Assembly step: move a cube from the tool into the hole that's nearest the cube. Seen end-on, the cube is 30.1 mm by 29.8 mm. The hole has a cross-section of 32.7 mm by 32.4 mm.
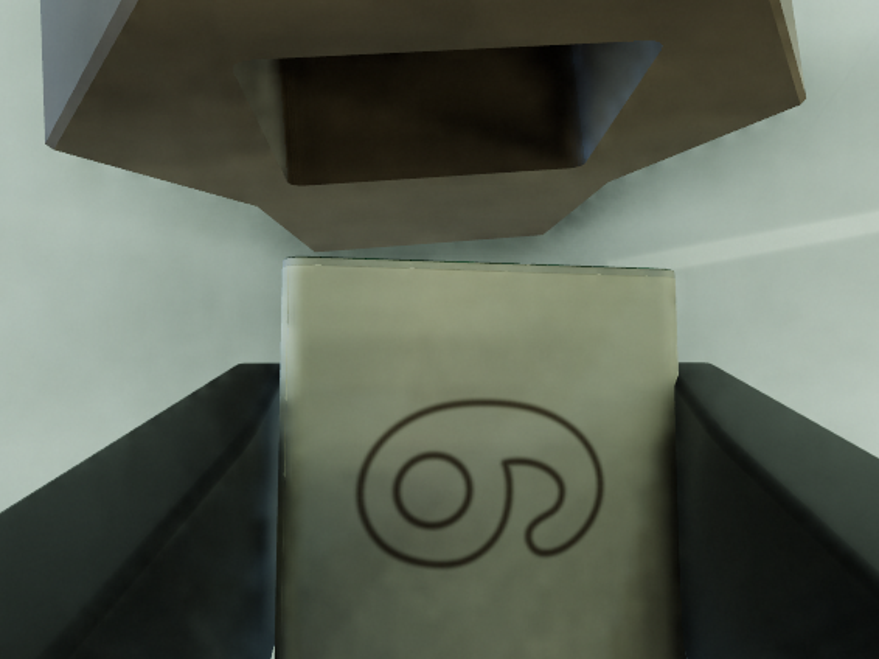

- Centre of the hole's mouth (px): [445, 126]
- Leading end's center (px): [456, 290]
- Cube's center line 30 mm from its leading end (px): [456, 637]
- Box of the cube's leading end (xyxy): [282, 254, 682, 312]
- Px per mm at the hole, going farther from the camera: 3.7
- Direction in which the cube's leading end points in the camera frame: [-0.01, -0.99, 0.12]
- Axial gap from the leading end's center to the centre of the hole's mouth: 15 mm
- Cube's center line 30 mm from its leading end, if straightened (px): [488, 636]
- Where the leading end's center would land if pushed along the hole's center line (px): [440, 126]
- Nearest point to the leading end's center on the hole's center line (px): [460, 289]
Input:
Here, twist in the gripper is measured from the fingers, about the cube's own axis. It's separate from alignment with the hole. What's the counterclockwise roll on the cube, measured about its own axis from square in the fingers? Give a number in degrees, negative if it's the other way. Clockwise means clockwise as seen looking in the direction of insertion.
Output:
-10
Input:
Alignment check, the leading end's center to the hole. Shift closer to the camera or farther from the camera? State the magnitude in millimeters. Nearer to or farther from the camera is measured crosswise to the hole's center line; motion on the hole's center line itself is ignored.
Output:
0 mm
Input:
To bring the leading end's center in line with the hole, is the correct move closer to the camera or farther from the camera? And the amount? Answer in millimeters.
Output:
0 mm
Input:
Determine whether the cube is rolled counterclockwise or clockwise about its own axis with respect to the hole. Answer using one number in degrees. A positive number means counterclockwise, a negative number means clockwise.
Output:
-7
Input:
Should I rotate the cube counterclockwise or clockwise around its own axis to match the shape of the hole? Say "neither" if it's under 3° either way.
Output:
Counterclockwise
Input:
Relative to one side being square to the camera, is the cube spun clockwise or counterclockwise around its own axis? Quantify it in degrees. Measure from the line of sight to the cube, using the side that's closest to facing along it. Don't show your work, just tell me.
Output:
Clockwise, 10°
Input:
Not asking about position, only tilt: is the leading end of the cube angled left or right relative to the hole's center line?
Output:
Right
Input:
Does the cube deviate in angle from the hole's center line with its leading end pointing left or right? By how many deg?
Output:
Right, 5°
